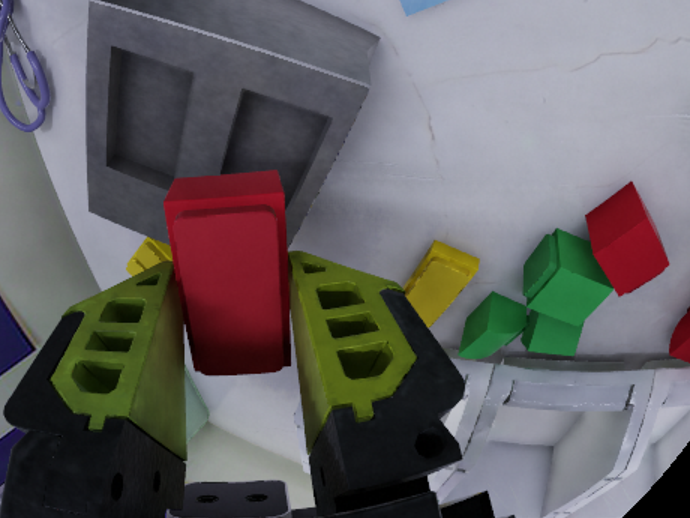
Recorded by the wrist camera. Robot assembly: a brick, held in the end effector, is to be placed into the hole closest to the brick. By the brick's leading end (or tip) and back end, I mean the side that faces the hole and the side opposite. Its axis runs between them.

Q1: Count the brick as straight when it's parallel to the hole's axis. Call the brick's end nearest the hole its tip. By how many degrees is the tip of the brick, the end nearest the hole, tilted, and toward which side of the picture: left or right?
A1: 8° to the left
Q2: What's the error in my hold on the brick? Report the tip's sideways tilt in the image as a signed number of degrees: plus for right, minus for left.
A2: -8°
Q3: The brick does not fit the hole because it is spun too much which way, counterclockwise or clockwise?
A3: counterclockwise
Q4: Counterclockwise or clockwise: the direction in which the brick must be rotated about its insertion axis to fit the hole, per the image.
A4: clockwise
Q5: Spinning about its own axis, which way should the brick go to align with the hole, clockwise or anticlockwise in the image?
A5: It should go clockwise.
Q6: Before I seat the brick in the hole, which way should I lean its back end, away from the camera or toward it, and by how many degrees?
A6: Away from the camera, by 25 degrees.
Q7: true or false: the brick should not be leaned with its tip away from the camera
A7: true
